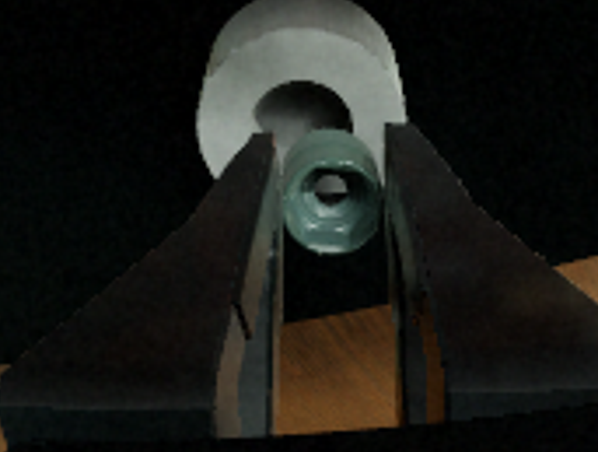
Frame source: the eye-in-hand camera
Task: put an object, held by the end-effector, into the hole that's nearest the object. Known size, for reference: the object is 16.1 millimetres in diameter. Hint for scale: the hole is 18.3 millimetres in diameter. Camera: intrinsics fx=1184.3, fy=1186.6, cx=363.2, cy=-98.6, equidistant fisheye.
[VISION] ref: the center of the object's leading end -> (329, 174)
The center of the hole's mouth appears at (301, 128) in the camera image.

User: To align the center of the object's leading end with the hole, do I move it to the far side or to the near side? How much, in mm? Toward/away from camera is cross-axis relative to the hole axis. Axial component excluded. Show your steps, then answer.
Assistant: Leading end at (329, 174), hole at (301, 128)
Gap along the axis ≈ 14.4 mm
Pushed straight in, it lands at (327, 140)
Its miss has a component of 11.8 px to the far side
Scale that way ≈ 5.19 px/mm
Offset = 11.8 / 5.19 = 2.3 mm
So: 2.3 mm to the near side
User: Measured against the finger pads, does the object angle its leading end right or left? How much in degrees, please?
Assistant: 2° left
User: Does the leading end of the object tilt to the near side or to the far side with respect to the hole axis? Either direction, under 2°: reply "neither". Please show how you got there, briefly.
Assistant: Leading end at (329, 174)
10 mm back along its center line: (330, 191)
If it were straight, that would be at (329, 200)
The difference has a component of 9.0 px to the near side
At about 5.66 px/mm, that's 9.0 / 5.66 = 1.6 mm
Its rear end leans asin(1.6 / 10) = 9° that way, so its leading end points to the far side
So: far side
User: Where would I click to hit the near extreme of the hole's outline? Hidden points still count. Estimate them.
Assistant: (300, 80)
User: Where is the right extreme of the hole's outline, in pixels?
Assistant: (353, 128)
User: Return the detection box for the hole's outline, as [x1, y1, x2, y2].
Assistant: [249, 80, 353, 175]
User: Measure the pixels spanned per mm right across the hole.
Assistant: 5.7
